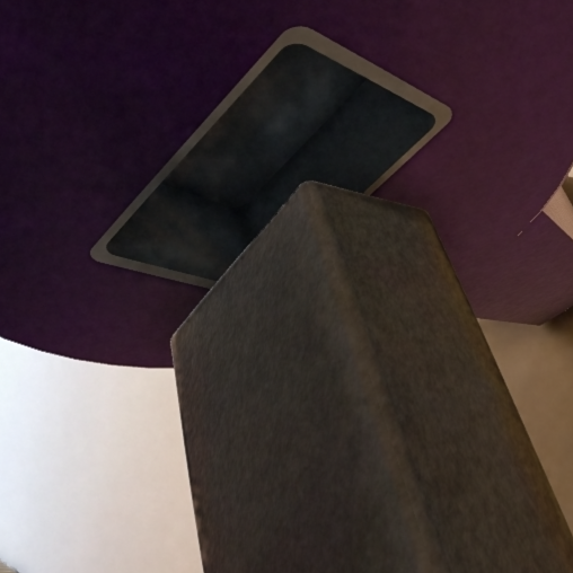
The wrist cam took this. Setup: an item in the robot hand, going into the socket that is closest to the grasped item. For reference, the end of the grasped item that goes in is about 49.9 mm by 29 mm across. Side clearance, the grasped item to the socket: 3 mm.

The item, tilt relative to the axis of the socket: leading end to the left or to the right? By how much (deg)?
Left, 1.4°

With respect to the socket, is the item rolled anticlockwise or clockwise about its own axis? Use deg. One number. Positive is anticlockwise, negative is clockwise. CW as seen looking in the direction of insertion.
+6.3

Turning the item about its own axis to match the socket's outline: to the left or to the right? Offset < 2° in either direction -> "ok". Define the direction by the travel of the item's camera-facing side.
Right
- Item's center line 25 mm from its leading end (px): (325, 390)
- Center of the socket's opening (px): (269, 186)

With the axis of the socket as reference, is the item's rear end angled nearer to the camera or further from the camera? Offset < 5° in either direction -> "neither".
neither

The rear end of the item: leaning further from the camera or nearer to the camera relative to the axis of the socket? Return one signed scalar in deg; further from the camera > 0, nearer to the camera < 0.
0.0
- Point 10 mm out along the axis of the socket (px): (280, 229)
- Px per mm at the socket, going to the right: 5.6
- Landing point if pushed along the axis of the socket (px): (283, 234)
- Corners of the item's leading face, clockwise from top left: (298, 168), (426, 204), (288, 348), (166, 335)
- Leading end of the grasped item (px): (292, 272)
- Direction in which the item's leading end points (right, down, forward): [-0.29, -0.76, 0.58]

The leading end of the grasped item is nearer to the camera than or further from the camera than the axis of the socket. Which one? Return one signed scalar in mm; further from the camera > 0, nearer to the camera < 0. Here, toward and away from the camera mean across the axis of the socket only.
+14.7

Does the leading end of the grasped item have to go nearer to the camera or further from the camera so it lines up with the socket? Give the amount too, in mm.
Nearer, 14.7 mm
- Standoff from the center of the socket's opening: 9.2 mm
